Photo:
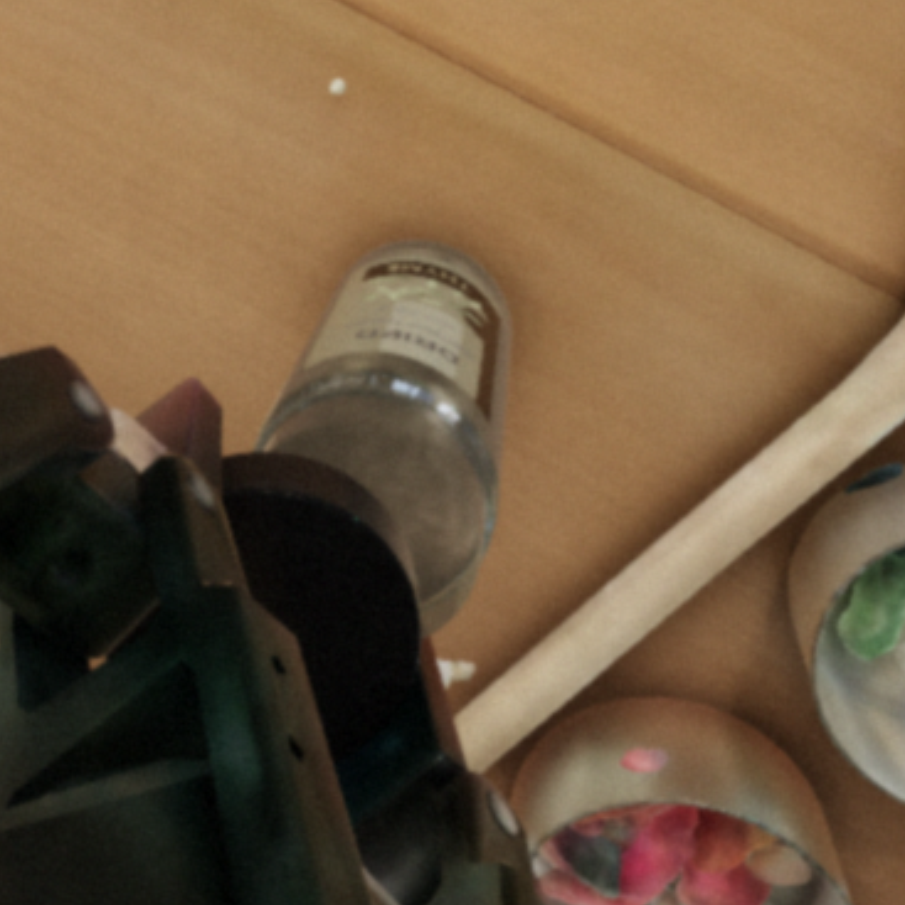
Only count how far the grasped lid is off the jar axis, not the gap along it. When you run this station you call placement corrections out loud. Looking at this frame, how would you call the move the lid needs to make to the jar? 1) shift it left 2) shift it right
2
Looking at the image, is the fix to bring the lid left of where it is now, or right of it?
The fix is to bring it right.
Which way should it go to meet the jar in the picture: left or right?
Right
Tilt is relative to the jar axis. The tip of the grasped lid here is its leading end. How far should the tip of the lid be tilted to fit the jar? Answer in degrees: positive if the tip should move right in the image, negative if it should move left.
+10.6°
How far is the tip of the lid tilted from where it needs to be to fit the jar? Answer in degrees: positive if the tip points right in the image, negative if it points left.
-10.6°
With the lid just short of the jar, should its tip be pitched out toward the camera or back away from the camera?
Out toward the camera
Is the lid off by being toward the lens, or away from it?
Away from the lens, 9.9 mm.
